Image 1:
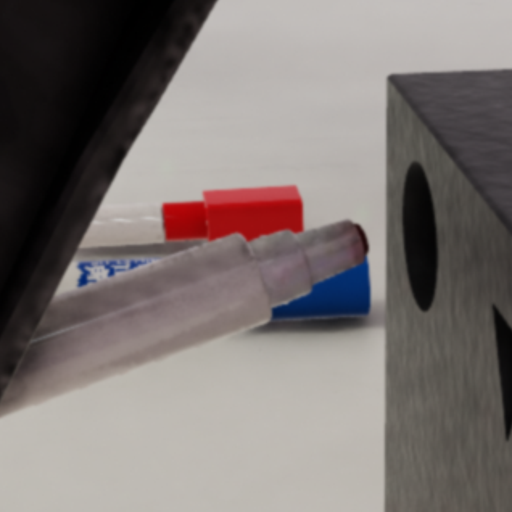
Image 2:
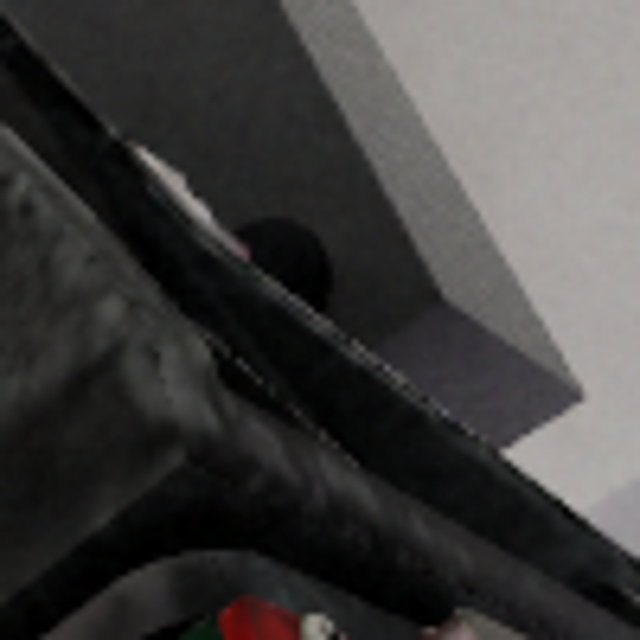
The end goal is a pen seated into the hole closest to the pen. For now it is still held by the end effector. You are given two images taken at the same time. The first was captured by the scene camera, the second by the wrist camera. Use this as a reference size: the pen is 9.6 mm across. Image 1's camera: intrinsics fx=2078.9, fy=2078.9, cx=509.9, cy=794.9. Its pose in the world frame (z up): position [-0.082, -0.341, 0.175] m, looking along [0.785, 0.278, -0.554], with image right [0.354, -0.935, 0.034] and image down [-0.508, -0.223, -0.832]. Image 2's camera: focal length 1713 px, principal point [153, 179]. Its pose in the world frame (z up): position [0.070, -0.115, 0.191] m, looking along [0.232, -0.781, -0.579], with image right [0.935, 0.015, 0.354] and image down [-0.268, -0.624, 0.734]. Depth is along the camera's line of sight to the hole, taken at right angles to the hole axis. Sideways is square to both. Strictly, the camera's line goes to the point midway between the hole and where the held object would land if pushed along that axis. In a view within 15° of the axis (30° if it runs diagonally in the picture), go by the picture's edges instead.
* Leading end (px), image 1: [365, 237]
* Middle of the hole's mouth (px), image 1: [419, 237]
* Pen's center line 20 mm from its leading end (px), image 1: [187, 300]
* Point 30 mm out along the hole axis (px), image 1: [134, 254]
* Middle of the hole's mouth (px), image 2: [263, 289]
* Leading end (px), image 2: [239, 270]
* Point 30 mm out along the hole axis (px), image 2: [94, 190]
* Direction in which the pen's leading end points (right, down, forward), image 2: [0.69, 0.44, 0.57]
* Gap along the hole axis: 5.8 mm
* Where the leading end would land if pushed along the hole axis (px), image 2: [268, 287]
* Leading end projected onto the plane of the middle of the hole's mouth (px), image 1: [418, 234]
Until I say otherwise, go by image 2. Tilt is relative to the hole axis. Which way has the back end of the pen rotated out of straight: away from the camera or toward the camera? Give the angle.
Away from the camera, 15°
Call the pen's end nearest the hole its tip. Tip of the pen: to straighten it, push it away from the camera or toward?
Away
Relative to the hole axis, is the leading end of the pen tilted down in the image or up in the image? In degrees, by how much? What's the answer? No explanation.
1° down
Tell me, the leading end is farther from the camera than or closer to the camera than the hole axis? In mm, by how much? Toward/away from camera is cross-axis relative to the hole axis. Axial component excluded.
0.4 mm closer
